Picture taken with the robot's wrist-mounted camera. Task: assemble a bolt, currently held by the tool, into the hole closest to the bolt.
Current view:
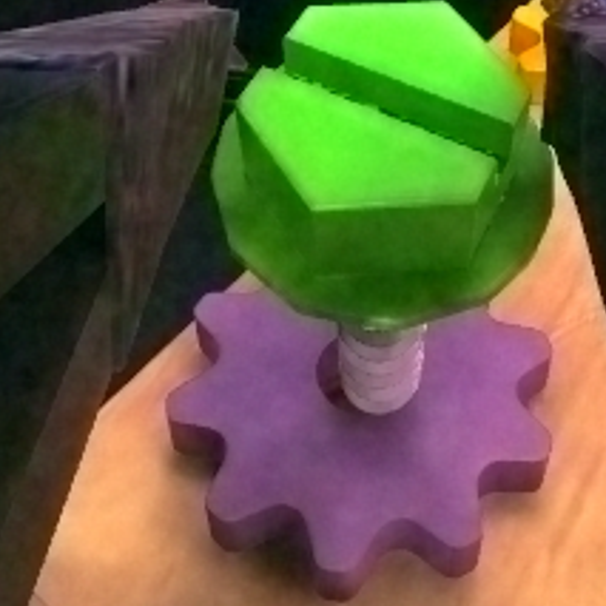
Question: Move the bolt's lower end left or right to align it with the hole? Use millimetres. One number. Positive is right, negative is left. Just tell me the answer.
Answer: -2.2

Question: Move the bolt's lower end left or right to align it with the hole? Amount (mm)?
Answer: left, 2.2 mm
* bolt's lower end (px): [380, 375]

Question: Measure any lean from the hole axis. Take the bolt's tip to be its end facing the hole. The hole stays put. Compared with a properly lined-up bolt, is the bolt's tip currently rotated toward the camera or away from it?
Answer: The tip is rotated 10° away from the camera.

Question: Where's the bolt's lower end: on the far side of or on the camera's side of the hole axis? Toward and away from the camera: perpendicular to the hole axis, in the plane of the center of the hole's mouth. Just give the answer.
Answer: camera's side

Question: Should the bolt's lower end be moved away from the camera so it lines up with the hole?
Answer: yes
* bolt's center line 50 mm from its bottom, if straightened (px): [388, 99]
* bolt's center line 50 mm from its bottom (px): [383, 161]
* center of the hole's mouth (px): [364, 369]
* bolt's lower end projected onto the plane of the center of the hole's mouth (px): [379, 390]
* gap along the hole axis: 3.5 mm
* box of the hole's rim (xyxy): [316, 329, 412, 413]
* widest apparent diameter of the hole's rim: 95 px
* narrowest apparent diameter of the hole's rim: 84 px
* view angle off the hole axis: 33°
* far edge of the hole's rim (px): [365, 328]
